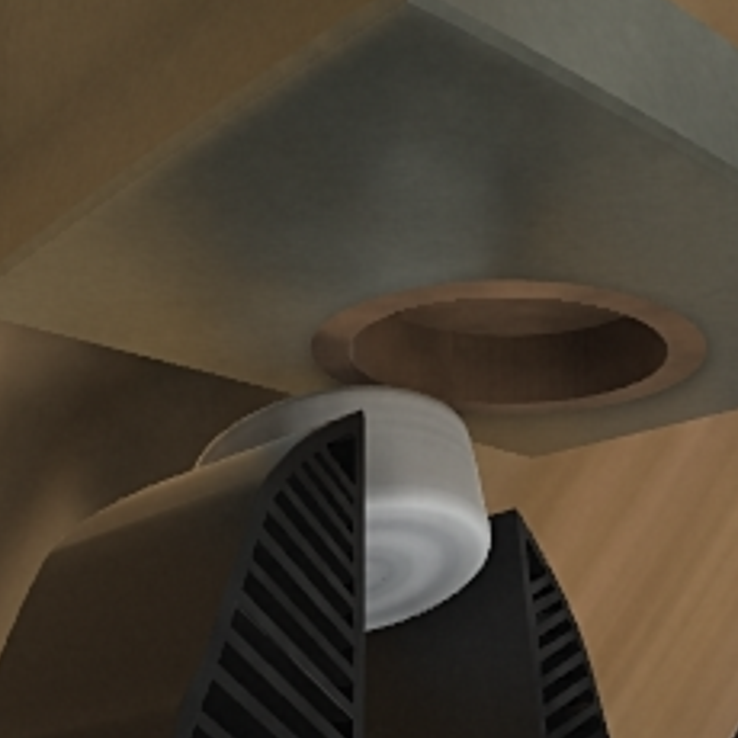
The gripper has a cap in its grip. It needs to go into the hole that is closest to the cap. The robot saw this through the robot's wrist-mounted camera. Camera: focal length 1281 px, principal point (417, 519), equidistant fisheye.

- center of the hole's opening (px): (508, 356)
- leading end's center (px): (330, 470)
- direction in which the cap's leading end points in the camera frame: [-0.22, -0.85, 0.48]
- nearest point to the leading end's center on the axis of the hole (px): (508, 435)
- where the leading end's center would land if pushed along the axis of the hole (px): (333, 398)

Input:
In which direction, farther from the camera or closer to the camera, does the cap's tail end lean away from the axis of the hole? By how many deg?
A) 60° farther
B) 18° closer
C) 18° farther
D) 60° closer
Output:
B

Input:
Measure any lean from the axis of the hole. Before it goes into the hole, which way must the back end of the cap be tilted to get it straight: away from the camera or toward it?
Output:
The back end must be tilted 18° away from the camera.

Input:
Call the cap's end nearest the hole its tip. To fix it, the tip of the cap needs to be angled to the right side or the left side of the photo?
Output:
It needs to be angled to the right side.

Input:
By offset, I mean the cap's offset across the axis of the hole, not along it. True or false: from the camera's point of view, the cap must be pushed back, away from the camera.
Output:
False

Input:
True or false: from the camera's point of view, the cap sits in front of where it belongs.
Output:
False
